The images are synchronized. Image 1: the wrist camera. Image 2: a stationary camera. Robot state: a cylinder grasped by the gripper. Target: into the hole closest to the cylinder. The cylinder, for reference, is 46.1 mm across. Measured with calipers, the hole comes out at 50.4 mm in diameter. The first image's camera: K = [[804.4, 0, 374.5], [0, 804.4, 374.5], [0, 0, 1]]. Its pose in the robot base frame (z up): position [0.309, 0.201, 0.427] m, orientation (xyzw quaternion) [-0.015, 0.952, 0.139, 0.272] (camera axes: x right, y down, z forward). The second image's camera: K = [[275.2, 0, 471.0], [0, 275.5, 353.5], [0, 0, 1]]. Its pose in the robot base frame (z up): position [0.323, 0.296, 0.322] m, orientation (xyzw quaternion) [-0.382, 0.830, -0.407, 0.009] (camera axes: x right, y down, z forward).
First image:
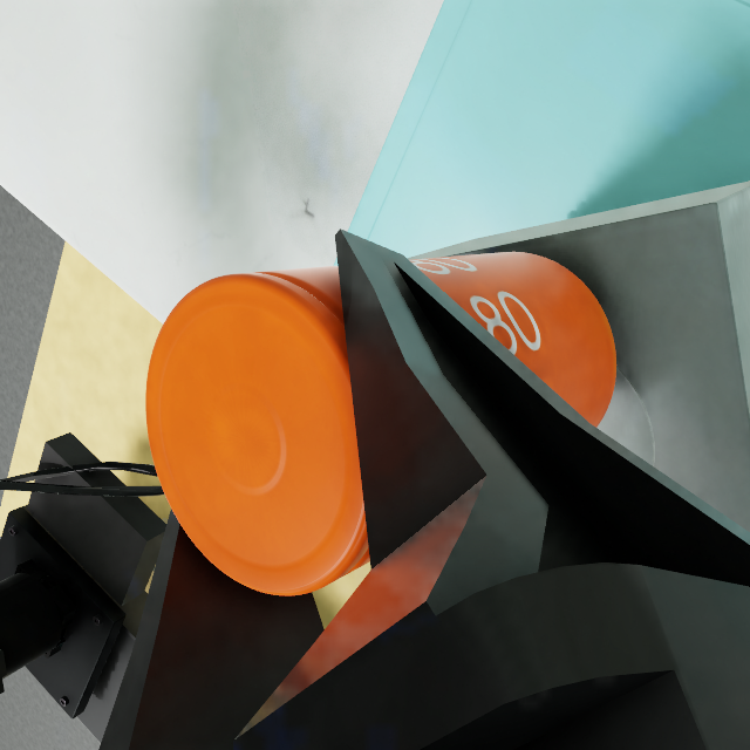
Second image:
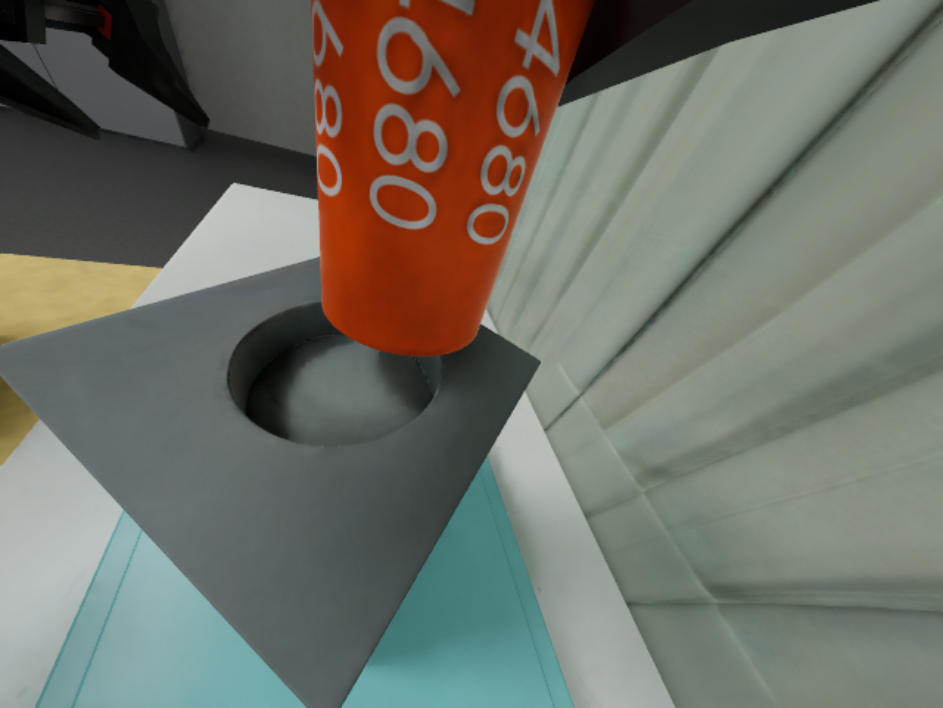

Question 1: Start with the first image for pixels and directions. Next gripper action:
Swing the cylinder's tail end 6° right and 5° toward the bottom of the picture, pivoting on its leading end. Shift the cylinder 4.2 mm right and 20.4 mm toward the bottom of the picture. Then push it straight in.
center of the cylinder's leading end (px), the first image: [514, 358]
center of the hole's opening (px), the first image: [539, 439]
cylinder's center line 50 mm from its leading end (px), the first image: [374, 400]
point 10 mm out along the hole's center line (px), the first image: [522, 454]
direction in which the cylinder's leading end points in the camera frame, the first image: [0.61, -0.16, 0.78]
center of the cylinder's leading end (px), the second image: [406, 310]
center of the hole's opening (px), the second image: [349, 357]
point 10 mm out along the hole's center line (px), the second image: [349, 330]
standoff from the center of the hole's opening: 7.2 mm
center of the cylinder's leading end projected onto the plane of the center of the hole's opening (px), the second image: [403, 327]
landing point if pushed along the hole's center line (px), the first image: [526, 351]
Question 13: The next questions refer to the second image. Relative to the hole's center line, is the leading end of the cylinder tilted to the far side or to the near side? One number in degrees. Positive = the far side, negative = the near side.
-8
